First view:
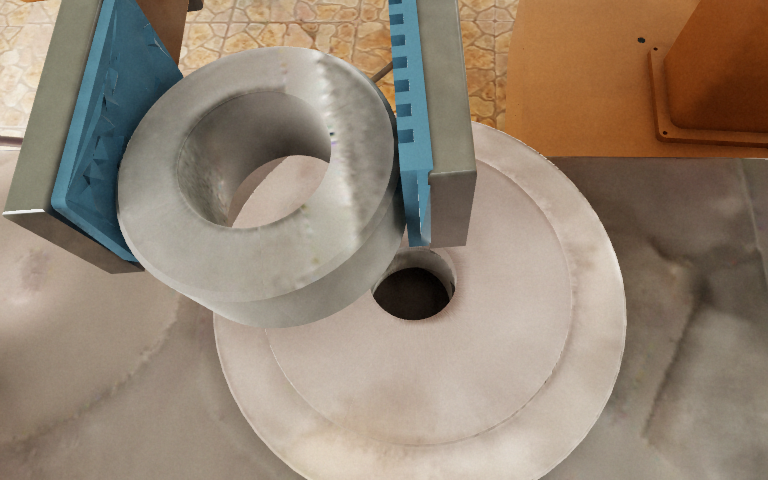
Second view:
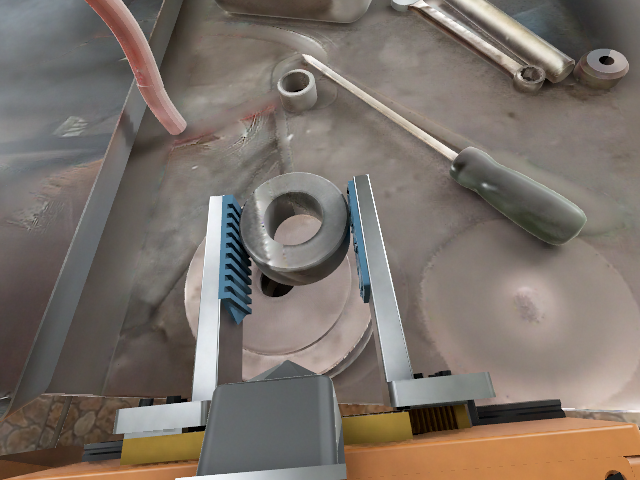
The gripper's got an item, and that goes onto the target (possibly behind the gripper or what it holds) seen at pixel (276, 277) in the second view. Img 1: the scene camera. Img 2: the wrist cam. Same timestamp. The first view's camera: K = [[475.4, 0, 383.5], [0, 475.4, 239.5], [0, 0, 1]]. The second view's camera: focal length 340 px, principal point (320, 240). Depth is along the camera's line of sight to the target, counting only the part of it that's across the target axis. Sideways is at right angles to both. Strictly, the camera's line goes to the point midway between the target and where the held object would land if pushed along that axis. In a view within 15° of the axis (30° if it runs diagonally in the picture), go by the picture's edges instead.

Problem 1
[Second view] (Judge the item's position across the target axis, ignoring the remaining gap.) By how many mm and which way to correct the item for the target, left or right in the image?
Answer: 19.2 mm left

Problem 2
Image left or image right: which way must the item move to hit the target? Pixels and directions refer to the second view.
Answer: Image left

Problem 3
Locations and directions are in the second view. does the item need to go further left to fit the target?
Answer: yes
